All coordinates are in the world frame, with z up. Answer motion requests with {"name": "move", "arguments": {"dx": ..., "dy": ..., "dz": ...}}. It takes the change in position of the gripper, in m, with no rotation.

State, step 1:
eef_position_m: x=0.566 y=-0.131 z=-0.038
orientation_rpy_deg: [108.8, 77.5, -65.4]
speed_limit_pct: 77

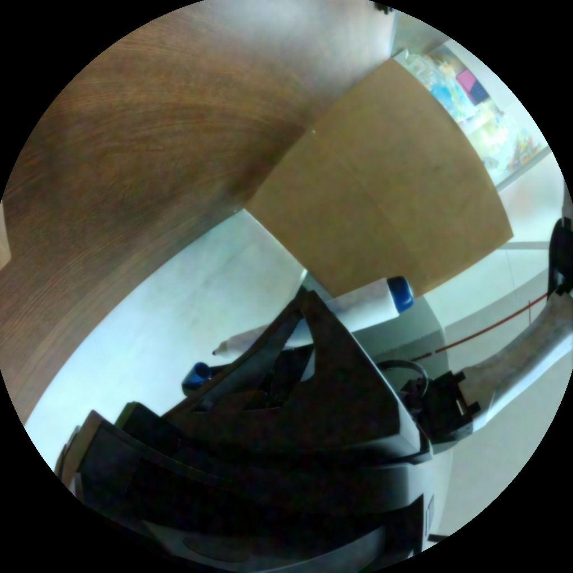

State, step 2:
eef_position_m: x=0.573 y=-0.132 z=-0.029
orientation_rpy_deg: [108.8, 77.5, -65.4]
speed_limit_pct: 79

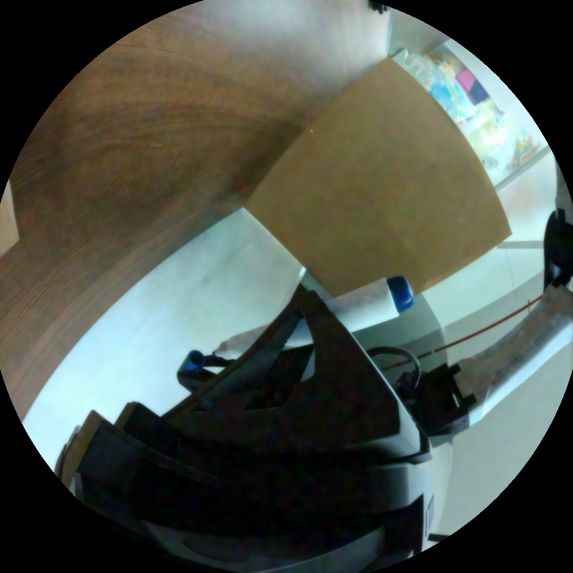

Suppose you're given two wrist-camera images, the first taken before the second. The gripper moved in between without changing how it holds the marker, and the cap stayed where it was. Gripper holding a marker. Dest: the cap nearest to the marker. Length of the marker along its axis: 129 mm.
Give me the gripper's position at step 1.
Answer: x=0.566 y=-0.131 z=-0.038
